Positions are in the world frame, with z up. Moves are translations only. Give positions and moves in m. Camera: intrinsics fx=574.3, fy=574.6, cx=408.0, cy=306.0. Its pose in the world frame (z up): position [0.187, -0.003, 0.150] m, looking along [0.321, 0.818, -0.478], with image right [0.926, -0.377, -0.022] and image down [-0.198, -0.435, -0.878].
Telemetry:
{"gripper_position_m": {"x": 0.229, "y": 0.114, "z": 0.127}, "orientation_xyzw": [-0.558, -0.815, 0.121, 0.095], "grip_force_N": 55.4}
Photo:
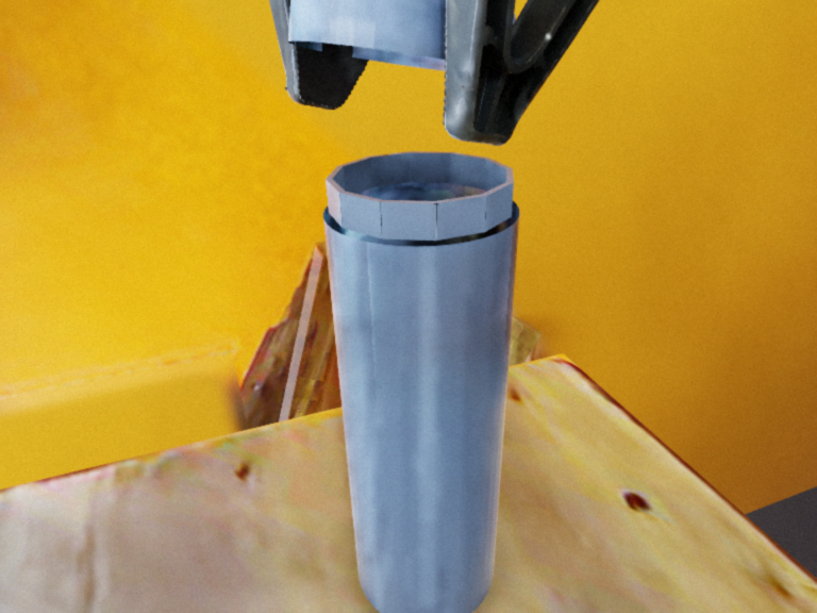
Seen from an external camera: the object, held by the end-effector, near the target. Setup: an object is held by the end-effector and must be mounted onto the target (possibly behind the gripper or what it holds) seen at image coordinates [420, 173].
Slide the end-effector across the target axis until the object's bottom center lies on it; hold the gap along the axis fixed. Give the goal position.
{"x": 0.233, "y": 0.114, "z": 0.127}
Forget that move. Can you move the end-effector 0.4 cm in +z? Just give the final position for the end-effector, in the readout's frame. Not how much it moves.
{"x": 0.229, "y": 0.114, "z": 0.131}
